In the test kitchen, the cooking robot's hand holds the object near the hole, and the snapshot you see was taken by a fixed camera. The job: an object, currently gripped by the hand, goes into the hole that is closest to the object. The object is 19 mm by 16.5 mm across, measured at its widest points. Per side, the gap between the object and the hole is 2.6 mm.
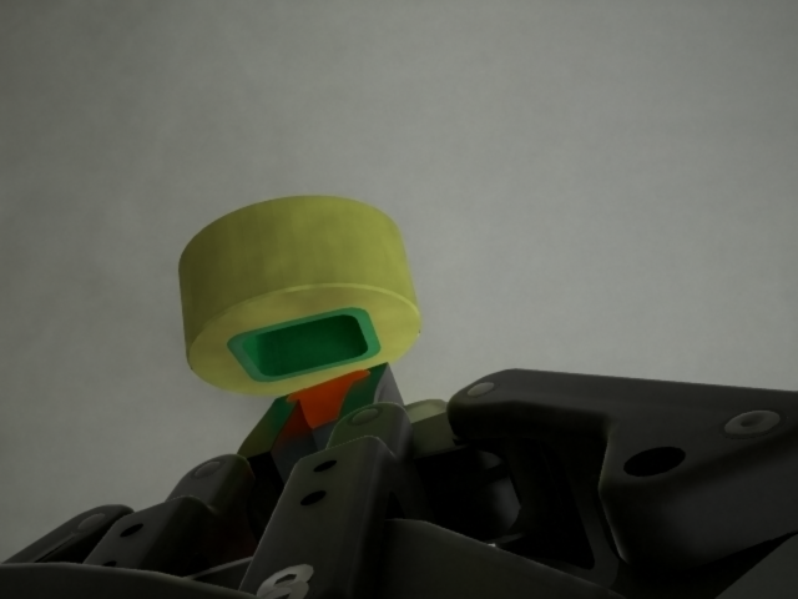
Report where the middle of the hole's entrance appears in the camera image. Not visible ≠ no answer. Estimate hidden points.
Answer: (307, 346)
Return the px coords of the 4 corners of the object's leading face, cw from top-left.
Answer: (280, 395), (365, 364), (382, 372), (304, 400)
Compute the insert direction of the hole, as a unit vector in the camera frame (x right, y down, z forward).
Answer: [-0.20, -0.86, 0.47]
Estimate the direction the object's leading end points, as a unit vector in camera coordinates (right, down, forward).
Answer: [-0.30, -0.92, 0.23]
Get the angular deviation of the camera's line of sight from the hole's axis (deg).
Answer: 63.9
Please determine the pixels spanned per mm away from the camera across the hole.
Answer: 2.1
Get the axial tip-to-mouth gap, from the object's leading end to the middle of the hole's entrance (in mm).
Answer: 10.1
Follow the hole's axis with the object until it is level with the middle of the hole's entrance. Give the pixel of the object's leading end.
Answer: (325, 339)
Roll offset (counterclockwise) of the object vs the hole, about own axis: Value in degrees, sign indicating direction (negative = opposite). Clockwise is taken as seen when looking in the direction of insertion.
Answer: 8.1
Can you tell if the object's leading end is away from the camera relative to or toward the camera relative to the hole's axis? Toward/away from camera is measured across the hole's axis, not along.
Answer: toward
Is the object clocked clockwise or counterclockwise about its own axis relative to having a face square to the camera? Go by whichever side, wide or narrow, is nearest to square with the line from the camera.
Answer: counterclockwise
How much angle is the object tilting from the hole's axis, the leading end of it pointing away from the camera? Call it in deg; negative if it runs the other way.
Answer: -13.7
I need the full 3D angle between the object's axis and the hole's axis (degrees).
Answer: 15.3
